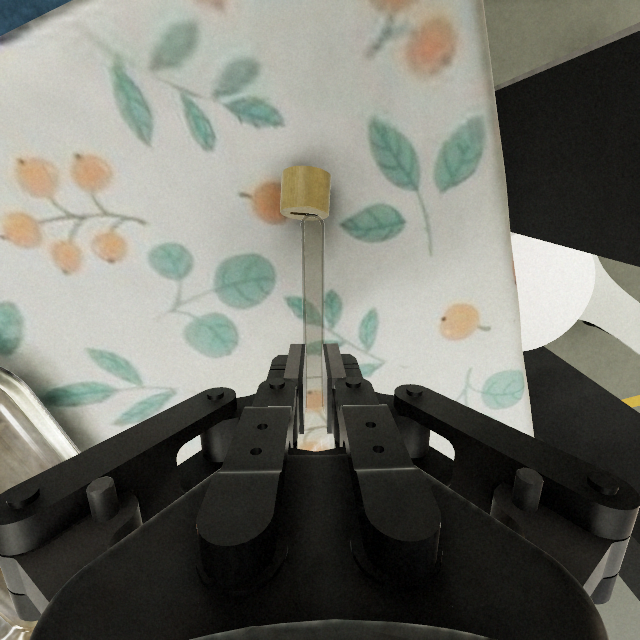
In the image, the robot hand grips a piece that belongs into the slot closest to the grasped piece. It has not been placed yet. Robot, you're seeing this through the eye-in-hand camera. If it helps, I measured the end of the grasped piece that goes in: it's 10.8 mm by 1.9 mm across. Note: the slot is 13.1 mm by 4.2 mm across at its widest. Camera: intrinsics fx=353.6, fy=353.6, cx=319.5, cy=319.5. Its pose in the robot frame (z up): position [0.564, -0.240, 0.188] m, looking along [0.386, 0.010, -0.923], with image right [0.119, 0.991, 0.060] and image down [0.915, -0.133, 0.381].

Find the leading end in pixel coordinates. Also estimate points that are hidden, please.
(312, 213)
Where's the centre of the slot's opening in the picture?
(304, 214)
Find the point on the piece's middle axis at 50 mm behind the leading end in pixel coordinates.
(313, 325)
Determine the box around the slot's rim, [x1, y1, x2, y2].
[290, 212, 318, 216]
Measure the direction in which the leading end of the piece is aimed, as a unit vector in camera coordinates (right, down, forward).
[-0.01, -1.00, 0.00]
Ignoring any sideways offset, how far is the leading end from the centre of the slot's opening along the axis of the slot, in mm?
0.7 mm
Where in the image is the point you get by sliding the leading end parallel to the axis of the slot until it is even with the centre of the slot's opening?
(312, 212)
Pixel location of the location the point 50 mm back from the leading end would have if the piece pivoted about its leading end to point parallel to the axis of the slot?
(305, 325)
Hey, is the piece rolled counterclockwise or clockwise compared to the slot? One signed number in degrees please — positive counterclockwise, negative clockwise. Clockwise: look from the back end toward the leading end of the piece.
-14
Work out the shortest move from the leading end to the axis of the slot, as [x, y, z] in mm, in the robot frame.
[0.8, -3.8, -4.2]
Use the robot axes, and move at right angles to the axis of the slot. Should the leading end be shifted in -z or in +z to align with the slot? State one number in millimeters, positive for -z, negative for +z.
4.2
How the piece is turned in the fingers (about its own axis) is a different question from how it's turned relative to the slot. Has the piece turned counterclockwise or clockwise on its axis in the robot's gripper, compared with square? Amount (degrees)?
clockwise, 17°
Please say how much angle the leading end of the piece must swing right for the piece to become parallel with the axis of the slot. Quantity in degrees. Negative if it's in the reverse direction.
4
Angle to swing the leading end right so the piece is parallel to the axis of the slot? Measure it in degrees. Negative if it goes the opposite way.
4
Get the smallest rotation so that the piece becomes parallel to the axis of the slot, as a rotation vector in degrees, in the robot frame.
[2, 1, -3]
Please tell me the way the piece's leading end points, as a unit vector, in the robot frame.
[-0.92, 0.13, -0.38]
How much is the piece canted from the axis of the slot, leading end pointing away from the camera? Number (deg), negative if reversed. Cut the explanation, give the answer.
1
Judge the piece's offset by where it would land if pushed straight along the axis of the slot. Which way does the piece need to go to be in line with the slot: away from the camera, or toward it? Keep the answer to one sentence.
It needs to go away from the camera.
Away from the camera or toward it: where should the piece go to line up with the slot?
Away from it
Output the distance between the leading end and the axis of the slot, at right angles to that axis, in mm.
5.7 mm
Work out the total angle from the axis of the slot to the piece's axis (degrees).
4°
